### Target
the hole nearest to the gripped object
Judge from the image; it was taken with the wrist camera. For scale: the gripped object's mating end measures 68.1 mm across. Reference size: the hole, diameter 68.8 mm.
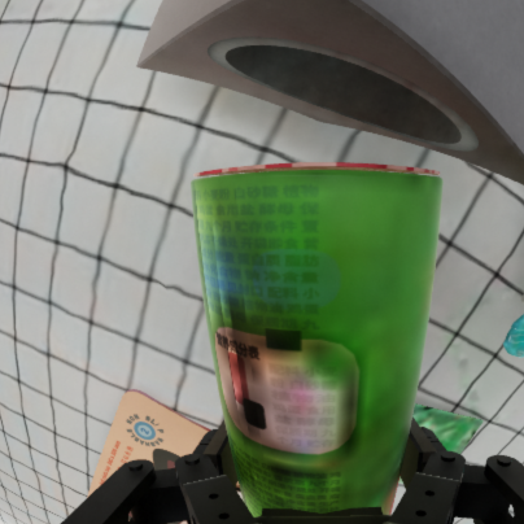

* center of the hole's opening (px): (344, 95)
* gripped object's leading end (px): (317, 165)
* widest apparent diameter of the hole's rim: 249 px
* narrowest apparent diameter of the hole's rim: 50 px
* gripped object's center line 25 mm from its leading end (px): (317, 251)
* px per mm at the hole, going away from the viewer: 0.7
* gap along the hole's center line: 23 mm
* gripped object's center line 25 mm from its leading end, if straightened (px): (287, 246)
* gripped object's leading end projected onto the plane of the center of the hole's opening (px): (346, 92)

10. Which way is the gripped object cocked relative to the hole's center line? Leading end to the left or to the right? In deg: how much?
20.5 degrees left

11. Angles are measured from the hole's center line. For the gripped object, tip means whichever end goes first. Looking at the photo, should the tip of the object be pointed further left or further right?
It should be pointed further right.

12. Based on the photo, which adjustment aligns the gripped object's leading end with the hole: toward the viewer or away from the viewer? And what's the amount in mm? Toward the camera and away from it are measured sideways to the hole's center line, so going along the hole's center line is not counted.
5 mm away

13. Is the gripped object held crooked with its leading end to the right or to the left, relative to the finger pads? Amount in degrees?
0.2 degrees left

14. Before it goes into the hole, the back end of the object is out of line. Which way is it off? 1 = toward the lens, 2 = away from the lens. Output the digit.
1

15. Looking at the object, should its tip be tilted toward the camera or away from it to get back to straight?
toward
